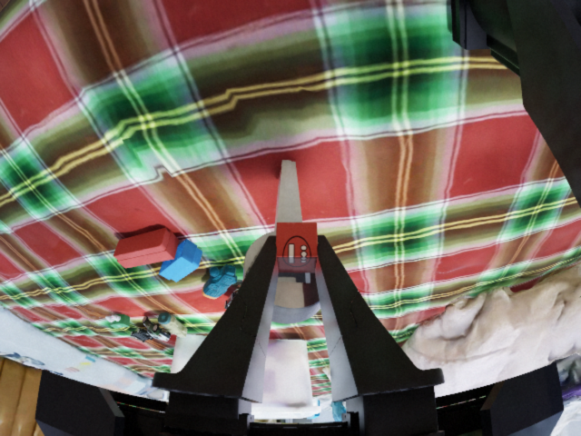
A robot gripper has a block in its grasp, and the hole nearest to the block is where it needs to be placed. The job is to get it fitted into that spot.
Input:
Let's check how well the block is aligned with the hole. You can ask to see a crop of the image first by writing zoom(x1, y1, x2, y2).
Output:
zoom(240, 210, 340, 310)
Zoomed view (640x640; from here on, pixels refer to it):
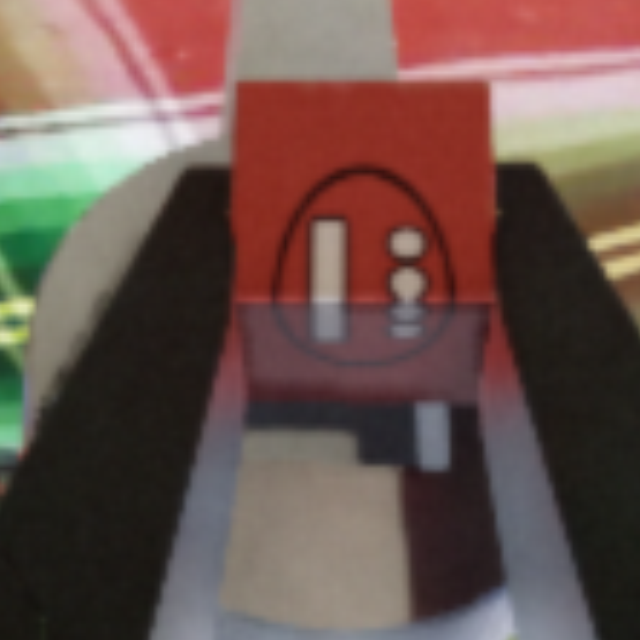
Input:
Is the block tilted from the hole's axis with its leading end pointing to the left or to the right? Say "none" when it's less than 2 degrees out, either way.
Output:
right
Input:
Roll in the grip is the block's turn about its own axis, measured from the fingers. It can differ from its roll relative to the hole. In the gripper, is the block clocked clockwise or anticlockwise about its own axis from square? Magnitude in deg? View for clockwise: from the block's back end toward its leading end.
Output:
clockwise, 1 degree
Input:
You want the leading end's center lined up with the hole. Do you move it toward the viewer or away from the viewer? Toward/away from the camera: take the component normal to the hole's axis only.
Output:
toward
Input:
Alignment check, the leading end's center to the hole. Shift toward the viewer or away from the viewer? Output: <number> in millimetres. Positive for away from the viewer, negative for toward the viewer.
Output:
-2.7
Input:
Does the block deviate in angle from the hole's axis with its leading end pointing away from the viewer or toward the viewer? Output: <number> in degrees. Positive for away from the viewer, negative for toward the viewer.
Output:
10
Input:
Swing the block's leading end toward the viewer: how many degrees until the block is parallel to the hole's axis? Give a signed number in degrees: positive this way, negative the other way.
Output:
10
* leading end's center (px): (360, 300)
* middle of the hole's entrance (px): (325, 359)
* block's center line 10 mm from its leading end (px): (361, 237)
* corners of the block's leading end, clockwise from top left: (244, 199), (476, 199), (482, 406), (238, 406)
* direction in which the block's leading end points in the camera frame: [0.01, 0.55, 0.84]
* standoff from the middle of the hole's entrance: 4.8 mm
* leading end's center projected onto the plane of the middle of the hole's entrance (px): (349, 335)
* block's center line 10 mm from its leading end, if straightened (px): (384, 221)
